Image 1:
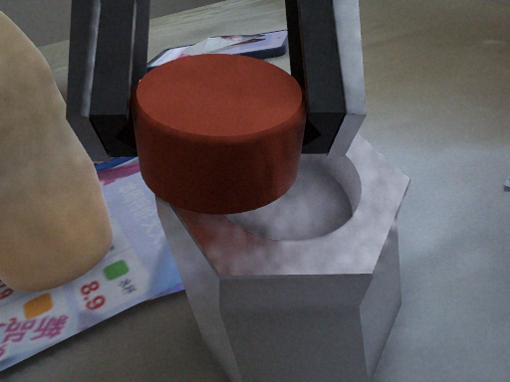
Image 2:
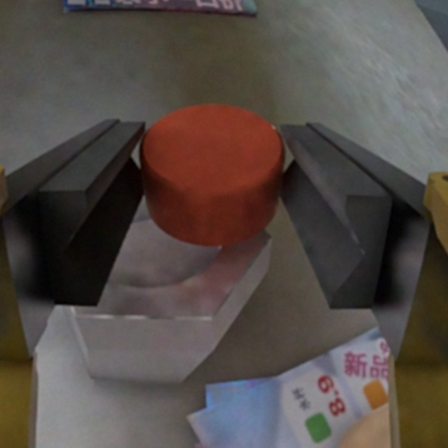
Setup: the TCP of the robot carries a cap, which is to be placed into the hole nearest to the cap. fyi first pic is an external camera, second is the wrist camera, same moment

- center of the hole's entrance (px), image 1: (285, 178)
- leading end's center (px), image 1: (220, 159)
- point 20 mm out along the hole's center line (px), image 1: (293, 124)
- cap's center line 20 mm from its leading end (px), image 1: (220, 89)
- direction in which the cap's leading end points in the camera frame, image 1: [-0.05, 0.75, 0.66]
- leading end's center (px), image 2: (212, 194)
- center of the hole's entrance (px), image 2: (153, 234)
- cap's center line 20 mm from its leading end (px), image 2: (212, 141)
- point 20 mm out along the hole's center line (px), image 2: (147, 182)
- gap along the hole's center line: 0.0120 m
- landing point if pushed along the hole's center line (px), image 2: (212, 224)
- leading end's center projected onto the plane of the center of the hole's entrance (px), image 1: (220, 191)

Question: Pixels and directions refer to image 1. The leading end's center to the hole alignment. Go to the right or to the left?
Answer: right

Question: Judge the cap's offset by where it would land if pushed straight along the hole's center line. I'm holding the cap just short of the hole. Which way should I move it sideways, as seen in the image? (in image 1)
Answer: Right.

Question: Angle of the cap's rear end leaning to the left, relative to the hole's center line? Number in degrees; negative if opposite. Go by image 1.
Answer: 1

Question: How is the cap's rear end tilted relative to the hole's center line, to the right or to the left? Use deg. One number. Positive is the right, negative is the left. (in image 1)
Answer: -1

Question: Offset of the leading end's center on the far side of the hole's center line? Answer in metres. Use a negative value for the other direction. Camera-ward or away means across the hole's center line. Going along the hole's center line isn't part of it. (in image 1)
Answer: -0.0068

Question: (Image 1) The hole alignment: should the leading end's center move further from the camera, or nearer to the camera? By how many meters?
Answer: further, 0.0068 m

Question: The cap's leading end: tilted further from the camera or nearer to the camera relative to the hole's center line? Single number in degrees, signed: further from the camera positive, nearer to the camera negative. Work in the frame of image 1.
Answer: -7

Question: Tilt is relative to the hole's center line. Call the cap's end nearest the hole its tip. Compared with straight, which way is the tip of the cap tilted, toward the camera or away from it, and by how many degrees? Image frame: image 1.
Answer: Toward the camera, 7°

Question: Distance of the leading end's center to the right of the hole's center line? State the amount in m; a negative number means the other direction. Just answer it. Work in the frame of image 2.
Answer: 0.0187

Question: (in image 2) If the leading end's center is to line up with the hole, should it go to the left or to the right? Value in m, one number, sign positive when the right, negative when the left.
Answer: -0.0187
